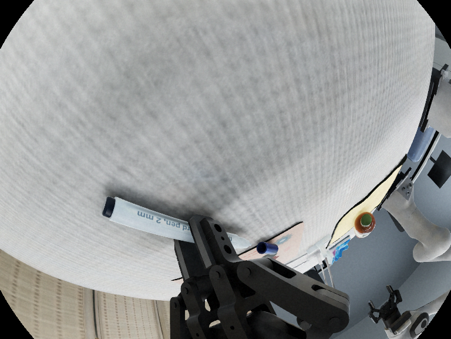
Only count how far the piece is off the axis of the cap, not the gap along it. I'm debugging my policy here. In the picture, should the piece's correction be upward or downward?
Downward
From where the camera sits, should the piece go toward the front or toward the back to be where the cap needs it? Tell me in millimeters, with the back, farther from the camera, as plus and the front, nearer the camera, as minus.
+5.6 mm
